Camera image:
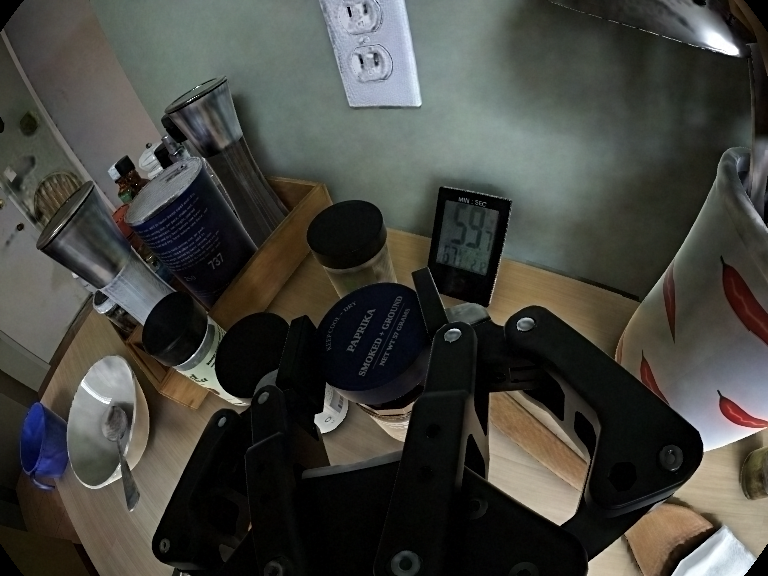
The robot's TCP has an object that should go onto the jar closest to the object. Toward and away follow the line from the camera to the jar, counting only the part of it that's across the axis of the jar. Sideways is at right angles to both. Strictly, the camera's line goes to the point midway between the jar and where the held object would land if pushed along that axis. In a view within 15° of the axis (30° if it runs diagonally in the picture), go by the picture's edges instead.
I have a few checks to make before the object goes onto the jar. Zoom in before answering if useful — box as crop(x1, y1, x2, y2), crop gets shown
crop(300, 220, 520, 440)
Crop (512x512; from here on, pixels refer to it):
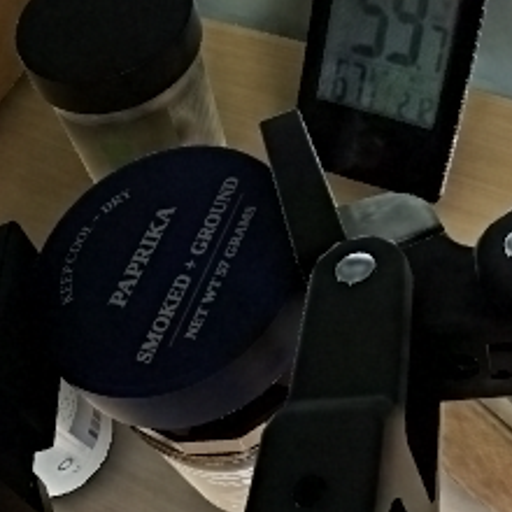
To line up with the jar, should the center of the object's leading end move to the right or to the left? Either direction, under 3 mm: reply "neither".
neither
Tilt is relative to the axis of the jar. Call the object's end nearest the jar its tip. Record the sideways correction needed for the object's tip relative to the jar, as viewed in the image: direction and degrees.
Left, 7°
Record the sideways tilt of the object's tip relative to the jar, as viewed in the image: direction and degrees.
Right, 7°
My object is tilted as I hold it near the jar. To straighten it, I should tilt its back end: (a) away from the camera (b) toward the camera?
b
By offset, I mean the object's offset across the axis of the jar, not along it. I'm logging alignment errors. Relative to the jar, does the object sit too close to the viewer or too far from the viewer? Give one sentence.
It sits too far from the viewer.
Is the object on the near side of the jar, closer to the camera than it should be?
No
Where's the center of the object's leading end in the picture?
(184, 298)
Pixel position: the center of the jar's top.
(205, 333)
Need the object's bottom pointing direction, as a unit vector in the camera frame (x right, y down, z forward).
[0.37, 0.64, 0.68]
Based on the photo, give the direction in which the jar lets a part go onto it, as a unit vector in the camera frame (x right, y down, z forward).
[0.19, 0.57, 0.80]
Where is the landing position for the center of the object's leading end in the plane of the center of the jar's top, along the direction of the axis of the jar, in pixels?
(199, 326)
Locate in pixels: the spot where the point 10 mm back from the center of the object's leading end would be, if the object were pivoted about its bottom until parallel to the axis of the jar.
(172, 273)
